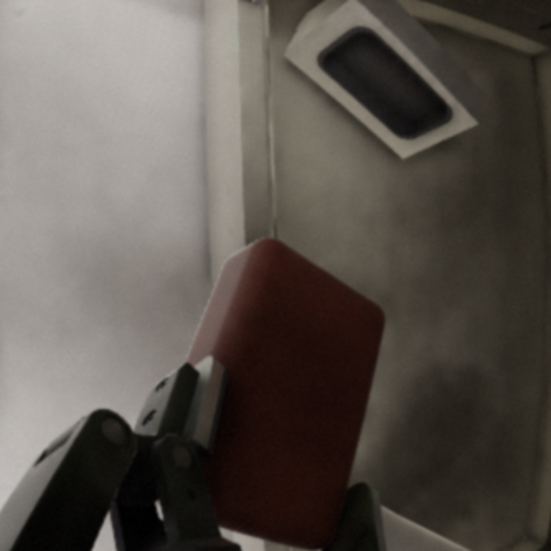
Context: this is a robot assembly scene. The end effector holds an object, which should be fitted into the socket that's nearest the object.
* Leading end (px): (309, 279)
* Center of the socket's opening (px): (385, 87)
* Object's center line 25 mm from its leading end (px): (293, 335)
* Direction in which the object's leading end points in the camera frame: [0.27, -0.80, 0.54]
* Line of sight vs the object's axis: 62°
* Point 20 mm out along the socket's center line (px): (377, 112)
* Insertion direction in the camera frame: [0.32, -0.81, 0.49]
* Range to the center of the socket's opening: 26.5 cm
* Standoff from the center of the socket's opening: 114.2 mm
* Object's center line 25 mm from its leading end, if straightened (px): (289, 336)
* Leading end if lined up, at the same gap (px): (322, 277)

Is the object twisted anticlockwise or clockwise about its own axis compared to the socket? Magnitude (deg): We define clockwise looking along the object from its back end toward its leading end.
Anticlockwise, 2°

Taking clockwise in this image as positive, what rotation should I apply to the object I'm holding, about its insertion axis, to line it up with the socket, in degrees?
+2°

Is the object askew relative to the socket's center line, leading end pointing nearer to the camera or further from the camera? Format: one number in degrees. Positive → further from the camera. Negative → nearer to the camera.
3

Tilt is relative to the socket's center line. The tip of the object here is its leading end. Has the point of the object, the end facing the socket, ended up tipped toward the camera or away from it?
Away from it

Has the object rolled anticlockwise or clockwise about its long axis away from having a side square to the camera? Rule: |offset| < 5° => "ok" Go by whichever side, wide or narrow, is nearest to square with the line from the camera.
Clockwise

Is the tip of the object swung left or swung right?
It's swung left.

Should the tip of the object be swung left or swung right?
It should be swung right.

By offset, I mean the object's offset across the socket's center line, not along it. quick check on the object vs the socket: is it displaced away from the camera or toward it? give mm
away from the camera, 6.1 mm

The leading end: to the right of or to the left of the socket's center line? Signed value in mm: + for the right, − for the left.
-4.4

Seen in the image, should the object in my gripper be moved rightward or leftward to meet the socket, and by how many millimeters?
Rightward, 4.4 mm
